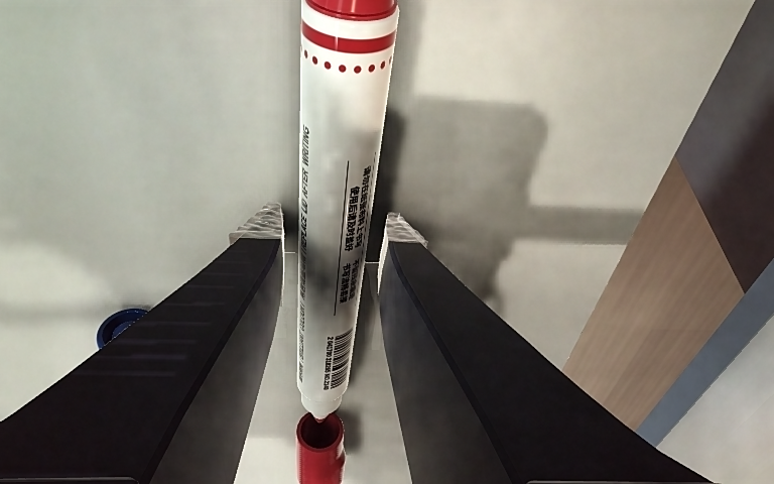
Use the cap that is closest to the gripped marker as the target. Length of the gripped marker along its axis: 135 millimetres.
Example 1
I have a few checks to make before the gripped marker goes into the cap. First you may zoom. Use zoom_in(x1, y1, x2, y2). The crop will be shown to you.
zoom_in(260, 340, 370, 450)
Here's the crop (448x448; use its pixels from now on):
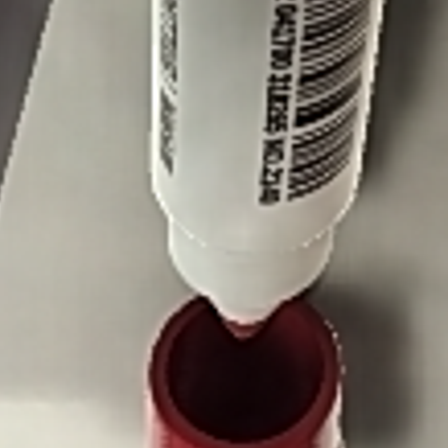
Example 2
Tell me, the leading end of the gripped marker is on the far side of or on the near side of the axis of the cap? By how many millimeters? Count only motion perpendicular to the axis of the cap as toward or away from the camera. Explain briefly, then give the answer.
Leading end at [243, 331], cap at [245, 368]
Gap along the axis ≈ 1.7 mm
Pushed straight in, it lands at [242, 342]
Its miss has a component of 26.0 px to the far side
Scale that way ≈ 11.9 px/mm
Offset = 26.0 / 11.9 = 2.2 mm
Answer: 2.2 mm to the far side
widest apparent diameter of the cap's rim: 159 px
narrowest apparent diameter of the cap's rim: 145 px
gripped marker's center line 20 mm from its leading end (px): [254, 192]
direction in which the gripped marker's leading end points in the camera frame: [-0.12, 0.72, 0.68]
